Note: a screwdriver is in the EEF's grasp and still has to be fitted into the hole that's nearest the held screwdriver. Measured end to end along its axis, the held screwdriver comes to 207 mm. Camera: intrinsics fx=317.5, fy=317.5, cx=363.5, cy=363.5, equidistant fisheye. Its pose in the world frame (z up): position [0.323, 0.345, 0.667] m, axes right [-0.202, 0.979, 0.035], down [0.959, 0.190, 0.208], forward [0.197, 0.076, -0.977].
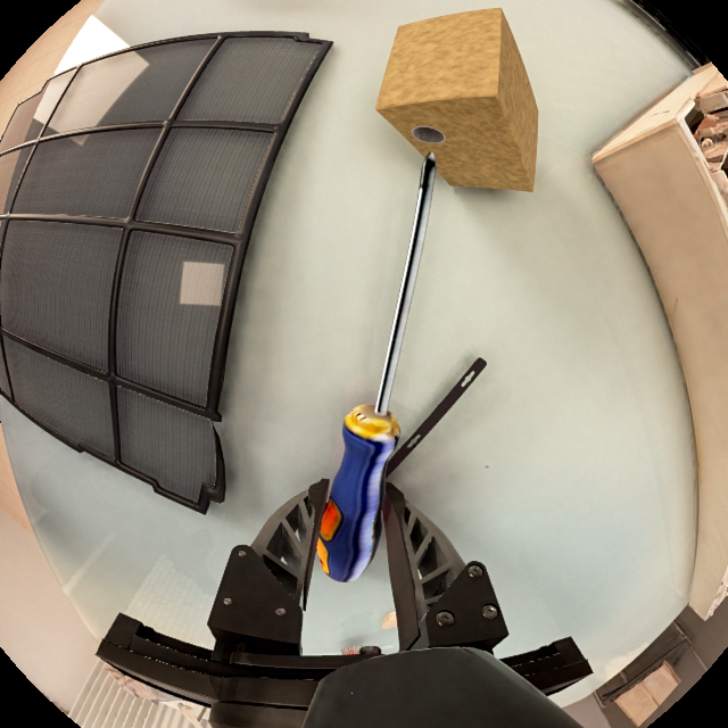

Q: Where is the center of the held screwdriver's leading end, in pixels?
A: (431, 152)
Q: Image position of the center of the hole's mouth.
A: (428, 135)
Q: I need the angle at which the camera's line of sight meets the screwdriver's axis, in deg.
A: 70
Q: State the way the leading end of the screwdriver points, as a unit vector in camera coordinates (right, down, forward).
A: [0.17, -0.93, -0.33]
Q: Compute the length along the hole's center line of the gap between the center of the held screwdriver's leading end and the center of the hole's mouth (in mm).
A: 7
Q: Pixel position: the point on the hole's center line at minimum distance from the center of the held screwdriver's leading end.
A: (425, 151)
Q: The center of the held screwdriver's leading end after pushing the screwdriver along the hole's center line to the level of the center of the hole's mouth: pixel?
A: (434, 135)
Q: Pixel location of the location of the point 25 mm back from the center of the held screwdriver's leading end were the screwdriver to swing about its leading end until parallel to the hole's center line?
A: (419, 217)
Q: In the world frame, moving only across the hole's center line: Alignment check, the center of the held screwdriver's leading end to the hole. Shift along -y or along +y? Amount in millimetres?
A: 2 mm -y
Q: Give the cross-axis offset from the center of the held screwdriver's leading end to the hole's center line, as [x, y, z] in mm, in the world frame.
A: [0.0, -2.0, -0.6]
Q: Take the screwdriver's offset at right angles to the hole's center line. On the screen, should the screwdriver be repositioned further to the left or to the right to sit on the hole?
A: It should be repositioned further to the left.
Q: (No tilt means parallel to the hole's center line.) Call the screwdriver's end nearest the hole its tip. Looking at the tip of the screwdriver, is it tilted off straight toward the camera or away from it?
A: Toward
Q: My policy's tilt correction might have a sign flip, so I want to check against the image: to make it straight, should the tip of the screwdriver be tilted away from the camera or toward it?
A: The tip should be tilted away from the camera.
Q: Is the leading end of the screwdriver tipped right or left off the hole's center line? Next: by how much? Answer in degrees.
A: 1° left
